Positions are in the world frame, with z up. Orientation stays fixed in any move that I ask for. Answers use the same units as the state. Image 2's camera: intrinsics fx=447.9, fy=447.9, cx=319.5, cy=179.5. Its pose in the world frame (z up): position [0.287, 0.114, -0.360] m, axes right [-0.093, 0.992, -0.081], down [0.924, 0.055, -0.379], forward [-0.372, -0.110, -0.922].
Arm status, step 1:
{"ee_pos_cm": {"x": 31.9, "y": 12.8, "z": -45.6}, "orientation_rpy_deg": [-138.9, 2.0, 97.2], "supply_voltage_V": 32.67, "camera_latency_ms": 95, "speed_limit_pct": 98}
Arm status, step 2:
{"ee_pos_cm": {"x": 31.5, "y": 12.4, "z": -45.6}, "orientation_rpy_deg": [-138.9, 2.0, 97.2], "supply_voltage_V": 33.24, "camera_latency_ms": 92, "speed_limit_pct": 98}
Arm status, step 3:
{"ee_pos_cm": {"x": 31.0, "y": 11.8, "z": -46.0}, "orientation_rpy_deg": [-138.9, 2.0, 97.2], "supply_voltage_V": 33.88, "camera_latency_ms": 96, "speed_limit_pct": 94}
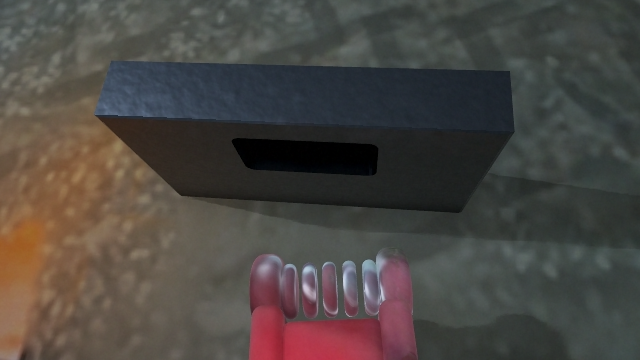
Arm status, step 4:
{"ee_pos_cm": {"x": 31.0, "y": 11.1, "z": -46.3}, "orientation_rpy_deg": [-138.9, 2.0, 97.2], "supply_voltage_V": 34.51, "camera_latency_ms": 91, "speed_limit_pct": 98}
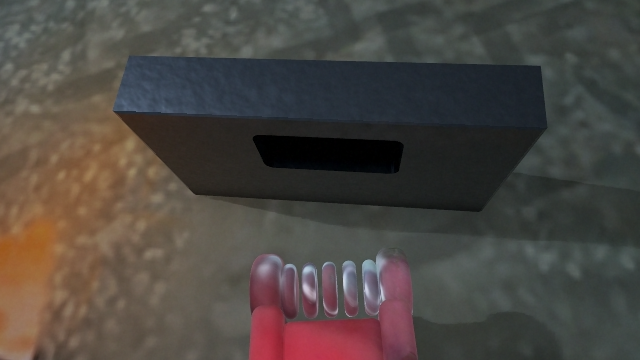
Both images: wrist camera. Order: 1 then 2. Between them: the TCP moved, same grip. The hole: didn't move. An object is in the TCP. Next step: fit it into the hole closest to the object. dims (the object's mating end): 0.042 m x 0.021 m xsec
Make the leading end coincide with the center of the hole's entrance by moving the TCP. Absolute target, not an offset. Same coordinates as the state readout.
{"x": 27.9, "y": 10.8, "z": -46.2}
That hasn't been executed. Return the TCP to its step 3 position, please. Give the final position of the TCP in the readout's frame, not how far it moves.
{"x": 31.0, "y": 11.8, "z": -46.0}
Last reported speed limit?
98%
